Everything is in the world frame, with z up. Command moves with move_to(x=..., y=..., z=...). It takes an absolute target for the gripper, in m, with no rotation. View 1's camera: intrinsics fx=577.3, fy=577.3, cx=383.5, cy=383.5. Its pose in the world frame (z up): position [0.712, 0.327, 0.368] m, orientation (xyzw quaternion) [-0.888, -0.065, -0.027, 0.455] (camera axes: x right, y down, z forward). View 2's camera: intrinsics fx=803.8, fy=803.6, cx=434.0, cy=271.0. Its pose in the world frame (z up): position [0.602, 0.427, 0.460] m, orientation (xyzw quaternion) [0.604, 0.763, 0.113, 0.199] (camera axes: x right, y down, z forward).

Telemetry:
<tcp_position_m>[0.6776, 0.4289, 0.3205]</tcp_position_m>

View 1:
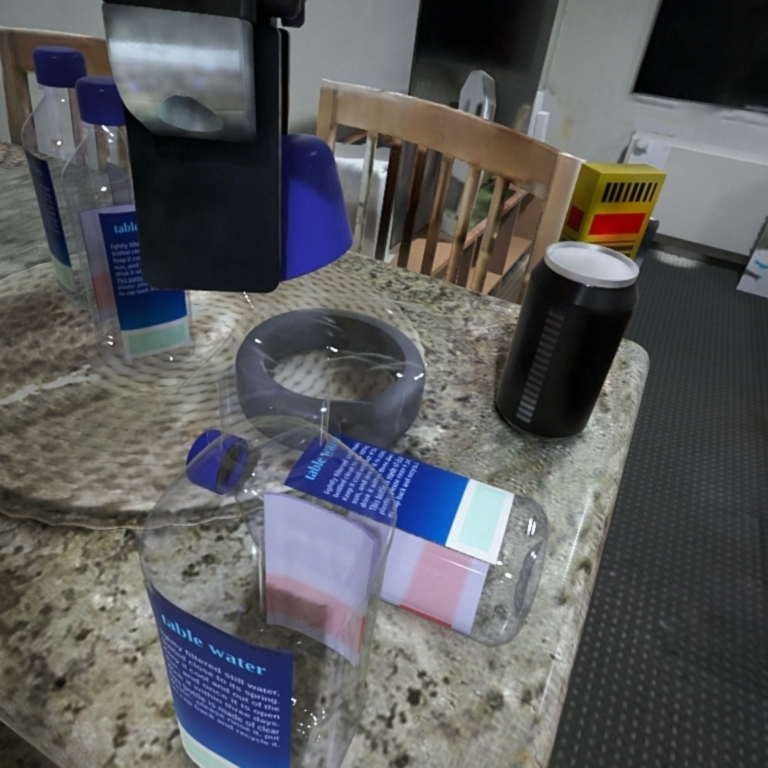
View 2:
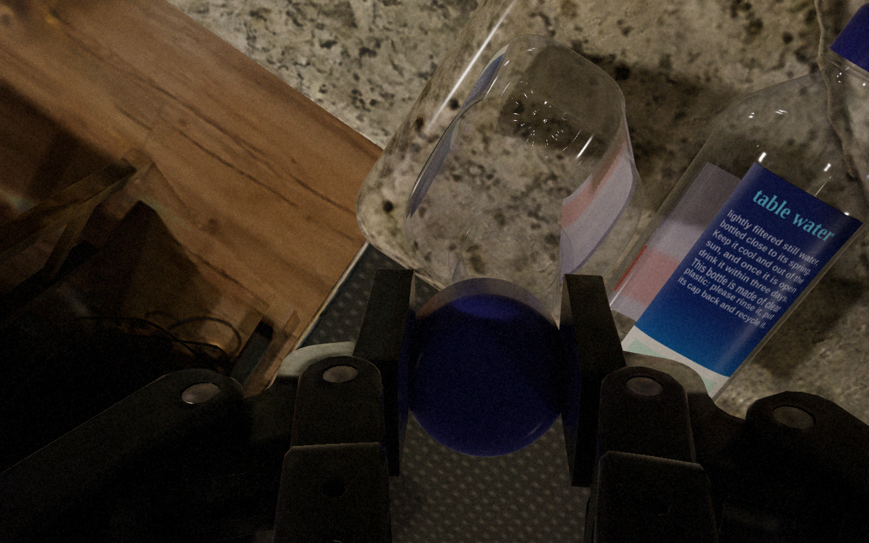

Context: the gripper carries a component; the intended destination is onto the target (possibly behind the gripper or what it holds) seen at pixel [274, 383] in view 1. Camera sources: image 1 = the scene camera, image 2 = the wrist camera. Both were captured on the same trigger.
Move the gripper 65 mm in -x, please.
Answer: move_to(x=0.6126, y=0.4289, z=0.3205)
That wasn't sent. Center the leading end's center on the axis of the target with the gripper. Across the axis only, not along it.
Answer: move_to(x=0.6771, y=0.4304, z=0.3205)
